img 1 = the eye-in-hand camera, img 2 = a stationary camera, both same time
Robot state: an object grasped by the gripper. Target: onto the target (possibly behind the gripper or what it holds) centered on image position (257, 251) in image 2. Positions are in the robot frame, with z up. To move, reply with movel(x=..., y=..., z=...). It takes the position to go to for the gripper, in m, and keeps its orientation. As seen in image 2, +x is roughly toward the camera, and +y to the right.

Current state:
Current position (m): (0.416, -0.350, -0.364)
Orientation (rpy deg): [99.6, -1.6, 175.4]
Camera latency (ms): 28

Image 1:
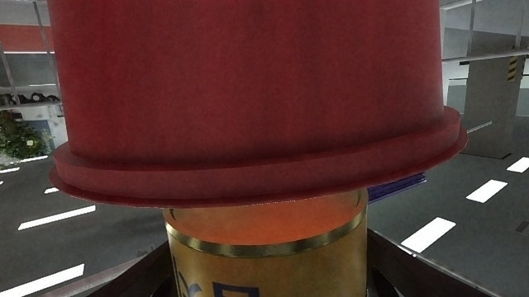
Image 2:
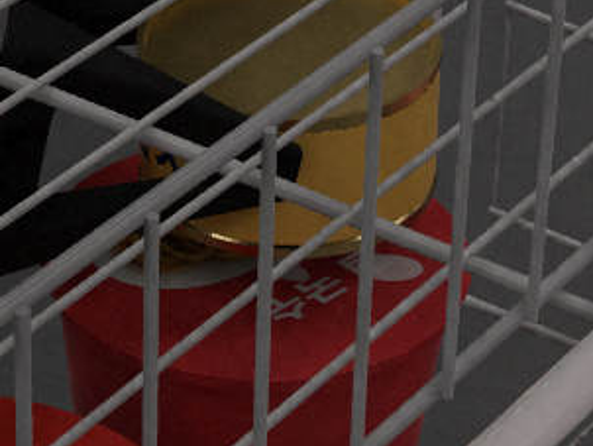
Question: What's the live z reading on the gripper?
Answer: -0.364
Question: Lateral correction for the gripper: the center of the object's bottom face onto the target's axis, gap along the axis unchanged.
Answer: movel(x=0.415, y=-0.357, z=-0.364)
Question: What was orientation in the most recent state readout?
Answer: [99.6, -1.6, 175.4]
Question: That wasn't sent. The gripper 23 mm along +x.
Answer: movel(x=0.439, y=-0.350, z=-0.364)
